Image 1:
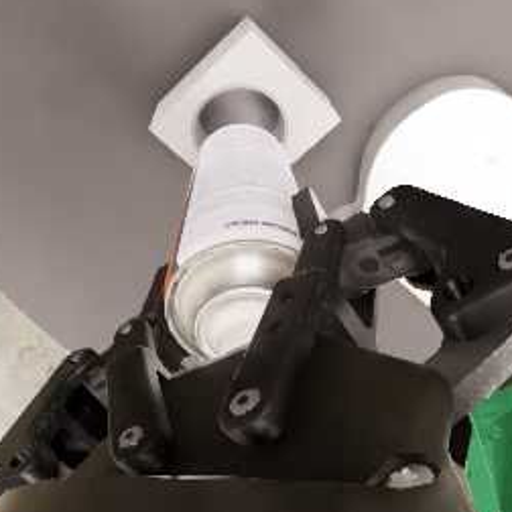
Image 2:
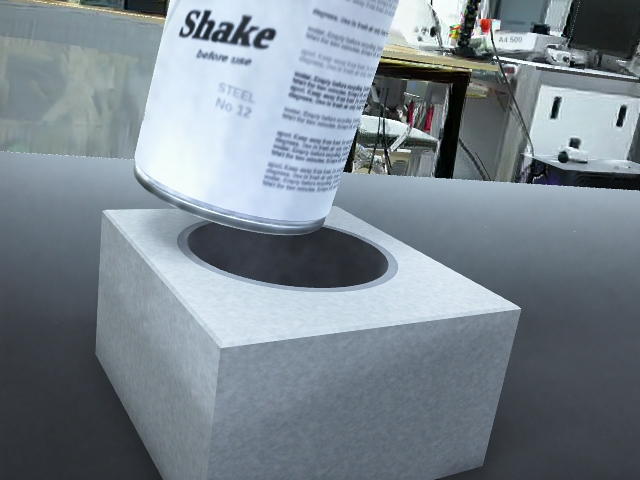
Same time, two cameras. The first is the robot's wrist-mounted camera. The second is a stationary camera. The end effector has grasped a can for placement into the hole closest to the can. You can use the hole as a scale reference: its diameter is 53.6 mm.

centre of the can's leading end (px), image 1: (241, 165)
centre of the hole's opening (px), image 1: (240, 130)
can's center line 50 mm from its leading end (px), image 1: (242, 198)
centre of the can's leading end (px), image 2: (231, 195)
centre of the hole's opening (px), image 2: (289, 248)
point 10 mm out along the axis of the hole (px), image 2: (293, 213)
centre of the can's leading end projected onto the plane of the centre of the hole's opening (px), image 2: (226, 235)
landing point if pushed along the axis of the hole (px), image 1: (240, 156)

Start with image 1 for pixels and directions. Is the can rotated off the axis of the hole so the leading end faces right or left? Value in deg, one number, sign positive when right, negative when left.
0.5

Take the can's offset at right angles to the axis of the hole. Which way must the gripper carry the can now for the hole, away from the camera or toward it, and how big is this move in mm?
Toward the camera, 17.6 mm.

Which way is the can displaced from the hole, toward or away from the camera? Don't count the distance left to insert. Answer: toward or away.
away

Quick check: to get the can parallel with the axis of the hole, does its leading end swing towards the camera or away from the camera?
towards

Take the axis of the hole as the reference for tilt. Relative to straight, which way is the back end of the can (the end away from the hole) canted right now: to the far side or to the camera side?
Camera side
